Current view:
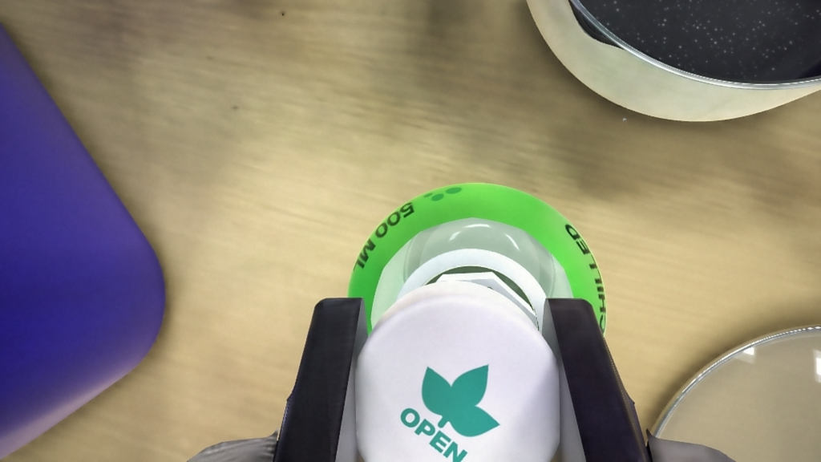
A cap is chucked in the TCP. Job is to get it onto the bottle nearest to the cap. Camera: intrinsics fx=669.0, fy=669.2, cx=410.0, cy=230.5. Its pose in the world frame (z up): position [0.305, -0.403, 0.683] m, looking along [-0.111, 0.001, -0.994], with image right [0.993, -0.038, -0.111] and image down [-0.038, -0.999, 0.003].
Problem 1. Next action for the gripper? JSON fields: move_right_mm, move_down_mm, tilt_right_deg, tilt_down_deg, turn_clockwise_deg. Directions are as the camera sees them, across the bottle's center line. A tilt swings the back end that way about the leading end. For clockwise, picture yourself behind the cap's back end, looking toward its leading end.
{"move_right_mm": 2.4, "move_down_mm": -3.3, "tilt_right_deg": -3, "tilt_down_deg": 0, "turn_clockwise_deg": 0}

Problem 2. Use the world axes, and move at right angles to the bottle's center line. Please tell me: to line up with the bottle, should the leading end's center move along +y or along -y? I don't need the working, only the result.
+y

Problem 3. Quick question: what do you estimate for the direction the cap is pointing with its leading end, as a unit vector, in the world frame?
[-0.06, 0.00, -1.00]

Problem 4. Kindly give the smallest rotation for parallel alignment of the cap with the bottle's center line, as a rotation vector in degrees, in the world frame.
[0, -3, 0]

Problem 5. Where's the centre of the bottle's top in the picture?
[469, 348]

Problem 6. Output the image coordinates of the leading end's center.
[453, 371]

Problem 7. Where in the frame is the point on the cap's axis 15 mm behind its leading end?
[455, 393]

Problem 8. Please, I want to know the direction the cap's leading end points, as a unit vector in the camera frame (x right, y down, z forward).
[0.05, 0.00, 1.00]

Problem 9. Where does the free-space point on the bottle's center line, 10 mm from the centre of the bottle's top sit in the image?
[467, 359]

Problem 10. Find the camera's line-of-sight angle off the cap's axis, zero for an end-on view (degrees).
12

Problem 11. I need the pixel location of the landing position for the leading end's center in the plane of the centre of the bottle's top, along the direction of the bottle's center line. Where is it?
[454, 367]
